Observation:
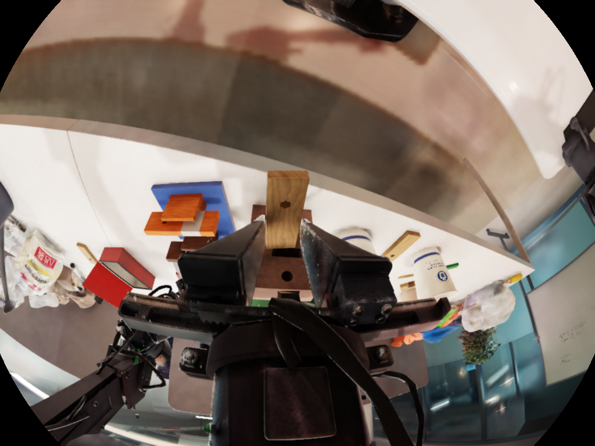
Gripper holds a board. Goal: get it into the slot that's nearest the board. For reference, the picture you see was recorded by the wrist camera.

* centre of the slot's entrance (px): (286, 252)
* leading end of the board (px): (280, 244)
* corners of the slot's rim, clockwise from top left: (272, 246), (301, 248), (301, 258), (271, 256)
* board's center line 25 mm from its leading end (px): (282, 227)
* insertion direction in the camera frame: [-0.18, 0.61, 0.77]
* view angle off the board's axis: 33°
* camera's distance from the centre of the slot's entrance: 21.3 cm
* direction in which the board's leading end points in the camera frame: [-0.12, 0.62, 0.78]
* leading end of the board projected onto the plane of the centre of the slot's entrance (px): (278, 252)
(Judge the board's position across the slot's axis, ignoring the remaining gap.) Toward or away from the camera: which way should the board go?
Away from the camera
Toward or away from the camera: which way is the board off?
Toward the camera
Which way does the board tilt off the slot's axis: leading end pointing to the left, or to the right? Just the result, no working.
right
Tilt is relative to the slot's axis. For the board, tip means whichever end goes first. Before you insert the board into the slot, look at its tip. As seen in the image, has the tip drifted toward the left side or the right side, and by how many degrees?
The right side, 4 degrees
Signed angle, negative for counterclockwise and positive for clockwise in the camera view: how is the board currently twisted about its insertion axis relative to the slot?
-5°
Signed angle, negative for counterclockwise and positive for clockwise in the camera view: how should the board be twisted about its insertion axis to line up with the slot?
5°
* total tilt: 4°
